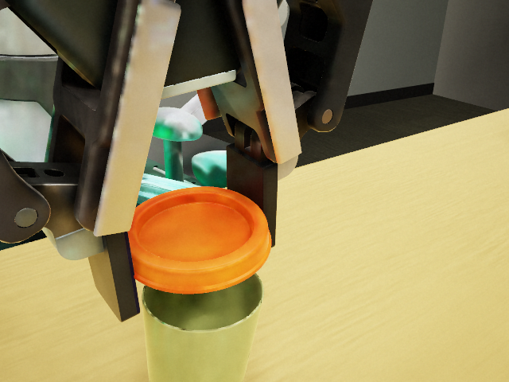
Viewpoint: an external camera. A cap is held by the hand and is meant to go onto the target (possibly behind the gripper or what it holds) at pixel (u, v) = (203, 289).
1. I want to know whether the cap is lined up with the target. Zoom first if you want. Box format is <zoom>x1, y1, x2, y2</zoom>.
<zoom>90, 132, 340, 382</zoom>
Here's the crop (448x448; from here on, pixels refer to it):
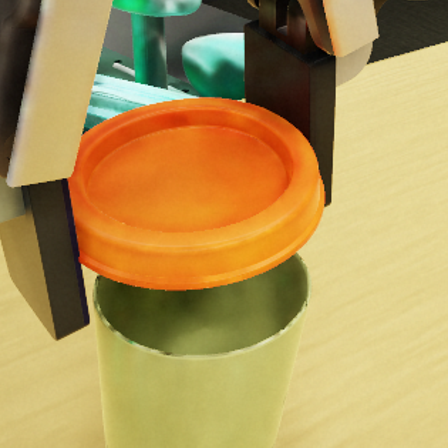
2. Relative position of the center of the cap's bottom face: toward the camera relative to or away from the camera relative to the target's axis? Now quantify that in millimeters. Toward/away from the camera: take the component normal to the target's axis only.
toward, 2.7 mm
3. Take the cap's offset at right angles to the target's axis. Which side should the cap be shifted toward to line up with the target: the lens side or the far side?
the far side
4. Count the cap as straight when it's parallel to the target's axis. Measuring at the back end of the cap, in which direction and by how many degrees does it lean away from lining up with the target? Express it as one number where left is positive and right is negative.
+2°
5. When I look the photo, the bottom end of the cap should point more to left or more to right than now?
left
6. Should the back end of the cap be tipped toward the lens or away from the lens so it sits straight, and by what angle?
Away from the lens, 5°
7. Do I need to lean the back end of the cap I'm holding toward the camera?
No.
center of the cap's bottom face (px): (191, 196)
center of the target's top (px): (203, 281)
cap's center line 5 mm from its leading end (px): (190, 174)
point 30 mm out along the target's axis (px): (200, 149)
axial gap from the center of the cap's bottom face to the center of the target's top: 21.5 mm
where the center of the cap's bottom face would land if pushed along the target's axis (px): (194, 289)
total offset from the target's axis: 3.3 mm
